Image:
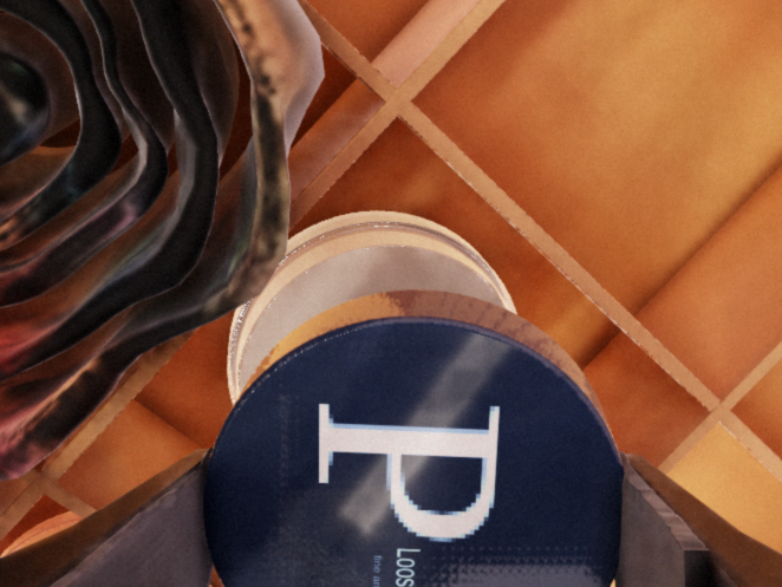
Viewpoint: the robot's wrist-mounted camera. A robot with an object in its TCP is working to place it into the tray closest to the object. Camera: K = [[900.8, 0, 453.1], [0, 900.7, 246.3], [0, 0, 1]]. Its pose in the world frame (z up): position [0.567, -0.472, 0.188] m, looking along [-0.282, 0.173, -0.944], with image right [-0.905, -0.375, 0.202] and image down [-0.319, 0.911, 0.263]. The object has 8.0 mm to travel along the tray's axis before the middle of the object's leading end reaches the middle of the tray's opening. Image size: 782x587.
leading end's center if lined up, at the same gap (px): [413, 468]
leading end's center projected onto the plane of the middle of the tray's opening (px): [411, 451]
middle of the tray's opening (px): [406, 445]
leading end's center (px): [419, 475]

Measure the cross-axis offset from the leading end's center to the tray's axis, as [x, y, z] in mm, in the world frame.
[1.4, -0.8, 0.0]
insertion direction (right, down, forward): [-0.20, -0.26, 0.94]

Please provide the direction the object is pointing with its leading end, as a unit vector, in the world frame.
[-0.20, -0.06, -0.98]

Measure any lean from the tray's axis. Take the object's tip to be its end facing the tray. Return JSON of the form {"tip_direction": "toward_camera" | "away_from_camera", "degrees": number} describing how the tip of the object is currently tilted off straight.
{"tip_direction": "away_from_camera", "degrees": 5}

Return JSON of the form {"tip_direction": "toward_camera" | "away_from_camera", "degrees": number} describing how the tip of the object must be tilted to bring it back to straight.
{"tip_direction": "toward_camera", "degrees": 5}

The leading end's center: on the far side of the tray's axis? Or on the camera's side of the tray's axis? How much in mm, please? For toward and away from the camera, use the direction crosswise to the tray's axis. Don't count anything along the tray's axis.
1.5 mm to the far side

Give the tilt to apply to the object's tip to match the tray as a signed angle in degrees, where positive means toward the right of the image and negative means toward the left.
-11°

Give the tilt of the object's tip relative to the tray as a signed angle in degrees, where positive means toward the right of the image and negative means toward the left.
+11°
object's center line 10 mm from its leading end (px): [416, 506]

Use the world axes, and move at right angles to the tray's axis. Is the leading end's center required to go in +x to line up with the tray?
yes
